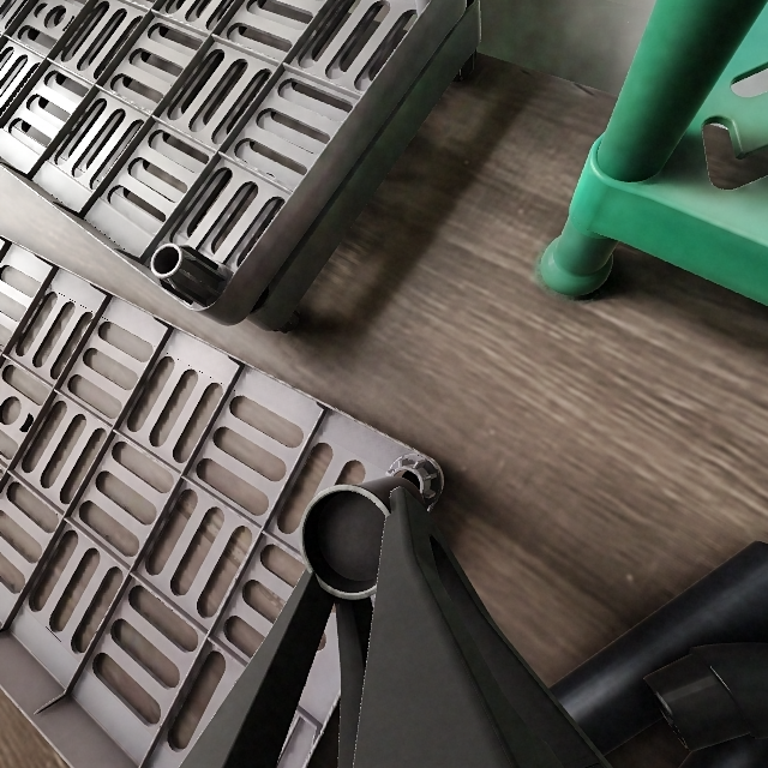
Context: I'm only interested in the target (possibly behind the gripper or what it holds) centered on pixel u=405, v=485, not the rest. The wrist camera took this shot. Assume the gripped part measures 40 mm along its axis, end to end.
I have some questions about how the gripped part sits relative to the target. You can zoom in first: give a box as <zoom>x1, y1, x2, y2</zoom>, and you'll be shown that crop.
<zoom>330, 430, 460, 560</zoom>
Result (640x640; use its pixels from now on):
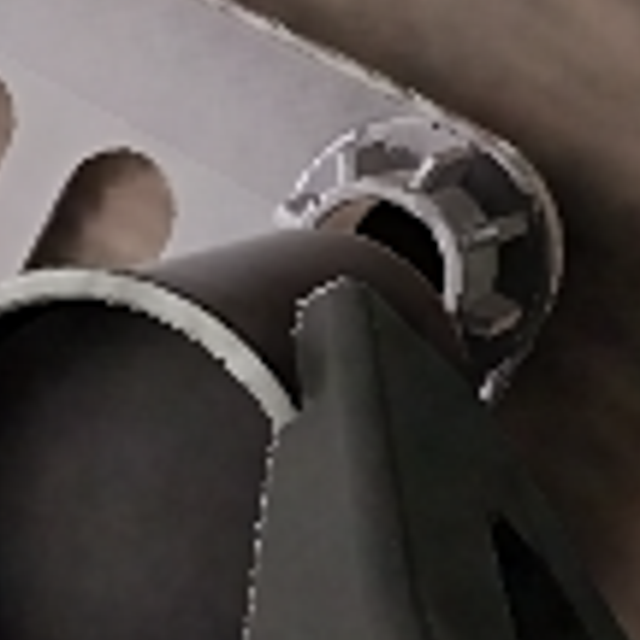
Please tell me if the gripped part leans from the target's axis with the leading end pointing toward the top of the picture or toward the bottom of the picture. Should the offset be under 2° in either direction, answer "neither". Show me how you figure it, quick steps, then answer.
Leading end at x=322, y=385
30 mm back along its center line: x=156, y=495
If it were straight, that would be at x=211, y=450
The difference has a component of 48.6 px toward the bottom of the picture
At about 18.82 px/mm, that's 48.6 / 18.82 = 2.6 mm
Its back end leans asin(2.6 / 30) = 5° that way, so its leading end points toward the top of the picture
Answer: up
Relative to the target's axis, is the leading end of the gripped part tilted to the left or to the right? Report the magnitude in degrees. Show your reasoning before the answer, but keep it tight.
Leading end at x=322, y=385
30 mm back along its center line: x=156, y=495
If it were straight, that would be at x=211, y=450
The difference has a component of 55.8 px to the left
At about 17.37 px/mm, that's 55.8 / 17.37 = 3.2 mm
Its back end leans asin(3.2 / 30) = 6° that way, so its leading end points to the right
Answer: 6° right
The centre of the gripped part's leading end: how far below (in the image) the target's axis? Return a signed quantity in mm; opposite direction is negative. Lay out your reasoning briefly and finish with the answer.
Leading end at x=322, y=385, target at x=372, y=273
Gap along the axis ≈ 10.9 mm
Pushed straight on, it lands at x=351, y=368
Its miss has a component of 96.0 px toward the bottom of the picture
Scale that way ≈ 13.47 px/mm
Offset = 96.0 / 13.47 = 7.1 mm
Answer: 7.1
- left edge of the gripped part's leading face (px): x=174, y=377
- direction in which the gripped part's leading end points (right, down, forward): [0.33, 0.10, 0.94]
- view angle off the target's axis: 11°
